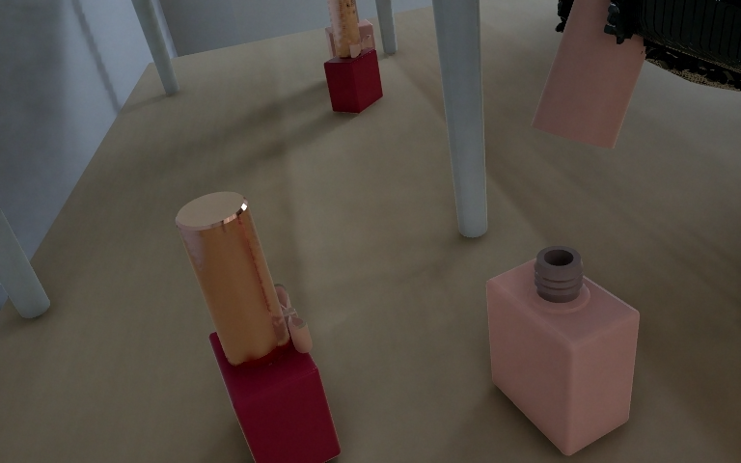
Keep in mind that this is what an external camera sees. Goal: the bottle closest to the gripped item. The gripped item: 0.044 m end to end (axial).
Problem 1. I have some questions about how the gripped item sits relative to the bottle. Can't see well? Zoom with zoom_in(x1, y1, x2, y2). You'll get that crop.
zoom_in(370, 0, 740, 370)
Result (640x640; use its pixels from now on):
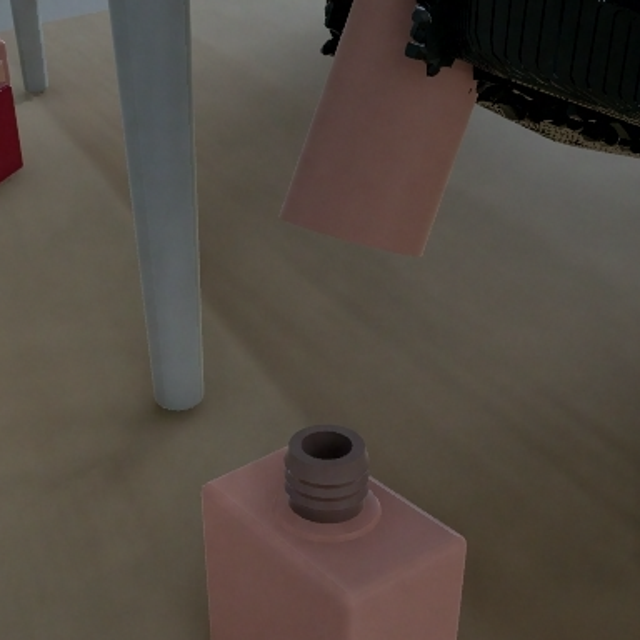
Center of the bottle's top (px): x=326, y=445
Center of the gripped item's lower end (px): x=349, y=235
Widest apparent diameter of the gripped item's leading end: 148 px
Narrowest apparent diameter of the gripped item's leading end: 10 px
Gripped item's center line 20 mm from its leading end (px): x=407, y=66
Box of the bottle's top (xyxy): [288, 424, 366, 467]
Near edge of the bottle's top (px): x=325, y=467
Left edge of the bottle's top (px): x=287, y=443
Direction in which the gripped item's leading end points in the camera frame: [-0.23, 0.92, 0.30]
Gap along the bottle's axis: 30.5 mm
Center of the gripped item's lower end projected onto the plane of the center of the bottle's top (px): x=344, y=441

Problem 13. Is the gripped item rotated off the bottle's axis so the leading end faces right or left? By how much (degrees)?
Left, 17°

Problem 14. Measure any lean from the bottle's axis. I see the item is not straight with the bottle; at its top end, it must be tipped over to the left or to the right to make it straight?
It must be tipped to the left.

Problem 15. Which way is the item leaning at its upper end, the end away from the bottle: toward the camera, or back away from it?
Back away from it

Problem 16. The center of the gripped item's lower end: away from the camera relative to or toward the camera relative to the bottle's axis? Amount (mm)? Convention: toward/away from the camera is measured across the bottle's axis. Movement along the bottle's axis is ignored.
Away, 0.9 mm

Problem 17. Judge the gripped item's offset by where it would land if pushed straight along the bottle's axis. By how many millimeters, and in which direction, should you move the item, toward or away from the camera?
0.9 mm toward the camera
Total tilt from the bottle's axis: 26°
